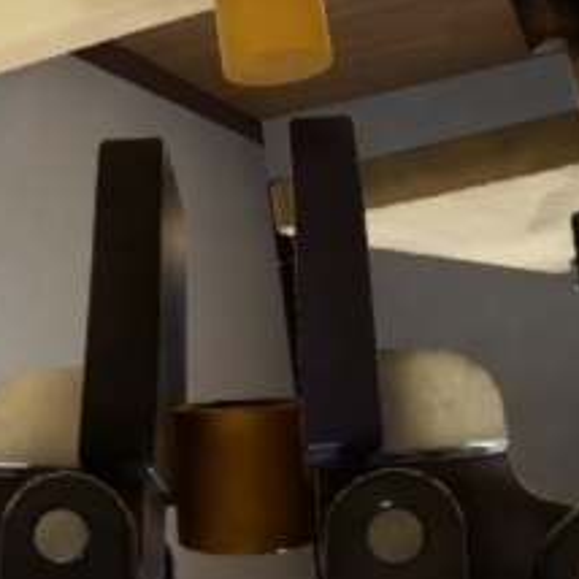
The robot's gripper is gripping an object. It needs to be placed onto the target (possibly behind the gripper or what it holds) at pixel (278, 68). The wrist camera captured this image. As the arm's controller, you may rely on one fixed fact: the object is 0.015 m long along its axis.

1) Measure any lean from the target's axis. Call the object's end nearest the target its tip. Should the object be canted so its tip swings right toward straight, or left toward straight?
Left

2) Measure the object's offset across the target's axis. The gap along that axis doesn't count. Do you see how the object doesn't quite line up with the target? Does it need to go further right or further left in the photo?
It needs to go further right.

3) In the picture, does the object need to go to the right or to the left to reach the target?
It needs to go to the right.

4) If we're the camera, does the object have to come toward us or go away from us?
toward us
